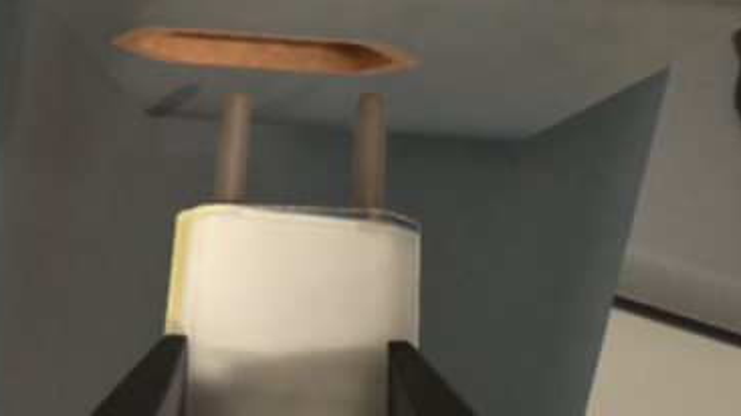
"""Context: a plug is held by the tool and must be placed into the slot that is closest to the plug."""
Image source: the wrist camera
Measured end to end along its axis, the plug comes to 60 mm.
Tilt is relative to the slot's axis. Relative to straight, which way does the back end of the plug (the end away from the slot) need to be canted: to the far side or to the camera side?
Far side
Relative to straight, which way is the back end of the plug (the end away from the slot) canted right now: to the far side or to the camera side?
Camera side
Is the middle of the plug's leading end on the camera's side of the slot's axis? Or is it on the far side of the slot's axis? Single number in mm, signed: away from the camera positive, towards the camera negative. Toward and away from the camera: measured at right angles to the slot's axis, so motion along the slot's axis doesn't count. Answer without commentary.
-1
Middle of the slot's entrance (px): (265, 53)
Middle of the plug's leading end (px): (303, 93)
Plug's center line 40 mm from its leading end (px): (287, 373)
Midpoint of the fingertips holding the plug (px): (286, 375)
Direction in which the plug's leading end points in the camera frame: [0.06, -0.94, 0.33]
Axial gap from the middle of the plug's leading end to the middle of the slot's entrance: 6 mm
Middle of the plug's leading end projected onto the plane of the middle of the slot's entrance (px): (306, 54)
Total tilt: 10°
